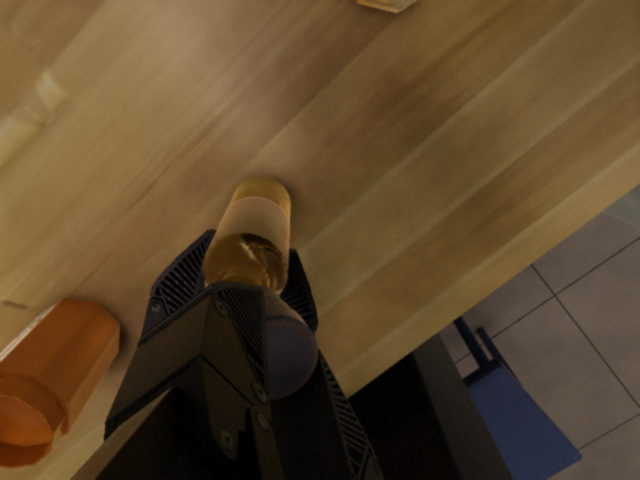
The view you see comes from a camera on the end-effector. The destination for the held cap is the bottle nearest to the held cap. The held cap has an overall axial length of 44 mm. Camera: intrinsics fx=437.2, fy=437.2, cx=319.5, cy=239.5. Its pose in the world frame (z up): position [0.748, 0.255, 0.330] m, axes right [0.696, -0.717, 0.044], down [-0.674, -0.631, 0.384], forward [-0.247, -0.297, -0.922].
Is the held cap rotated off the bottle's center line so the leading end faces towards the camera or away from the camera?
Away

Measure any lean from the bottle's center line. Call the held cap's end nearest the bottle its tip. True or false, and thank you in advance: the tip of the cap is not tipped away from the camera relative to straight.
False

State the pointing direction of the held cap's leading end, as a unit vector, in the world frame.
[-0.28, 0.08, -0.96]

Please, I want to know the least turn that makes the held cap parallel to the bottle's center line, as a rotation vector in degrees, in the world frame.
[-5, -16, 0]

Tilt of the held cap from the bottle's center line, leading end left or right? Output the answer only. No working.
Left

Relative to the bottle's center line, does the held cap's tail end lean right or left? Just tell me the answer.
Right

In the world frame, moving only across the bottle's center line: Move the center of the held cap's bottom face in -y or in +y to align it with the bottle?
+y

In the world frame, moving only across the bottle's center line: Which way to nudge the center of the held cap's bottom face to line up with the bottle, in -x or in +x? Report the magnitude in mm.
-x, 5 mm
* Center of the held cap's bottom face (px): (254, 312)
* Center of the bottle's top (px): (238, 299)
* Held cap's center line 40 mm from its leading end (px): (270, 354)
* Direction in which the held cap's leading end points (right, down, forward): [-0.29, -0.23, 0.93]
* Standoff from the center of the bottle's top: 10 mm
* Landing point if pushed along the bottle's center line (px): (256, 301)
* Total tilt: 17 degrees
